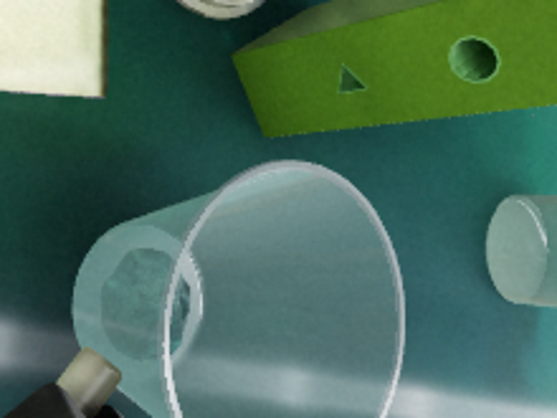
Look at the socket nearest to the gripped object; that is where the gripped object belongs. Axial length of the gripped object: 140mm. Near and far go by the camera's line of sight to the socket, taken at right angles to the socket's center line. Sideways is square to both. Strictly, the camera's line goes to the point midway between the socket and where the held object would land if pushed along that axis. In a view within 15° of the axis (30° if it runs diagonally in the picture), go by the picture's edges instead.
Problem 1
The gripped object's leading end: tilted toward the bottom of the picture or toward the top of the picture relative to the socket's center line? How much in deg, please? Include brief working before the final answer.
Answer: Leading end at (105, 359)
10 mm back along its center line: (69, 408)
If it were straight, that would be at (60, 394)
The difference has a component of 16.3 px toward the bottom of the picture
At about 6.27 px/mm, that's 16.3 / 6.27 = 2.6 mm
Its rear end leans asin(2.6 / 10) = 15° that way, so its leading end points toward the top of the picture
Answer: up, 15°
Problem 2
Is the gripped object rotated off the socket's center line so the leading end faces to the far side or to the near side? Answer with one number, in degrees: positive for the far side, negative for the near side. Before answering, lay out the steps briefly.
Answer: If it were straight, the gripped object would be seen about 67° from end-on
It's seen about 87° from end-on
Its rear end leans 87 - 67 = 20° to the far side, so its leading end points to the near side
Answer: -20
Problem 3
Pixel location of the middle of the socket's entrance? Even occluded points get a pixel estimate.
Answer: (473, 59)
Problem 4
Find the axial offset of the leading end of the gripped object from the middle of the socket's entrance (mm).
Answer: 123.6 mm
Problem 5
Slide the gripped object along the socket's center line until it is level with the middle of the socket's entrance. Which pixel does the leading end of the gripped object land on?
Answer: (478, 64)
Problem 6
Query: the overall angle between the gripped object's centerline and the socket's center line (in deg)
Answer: 25°
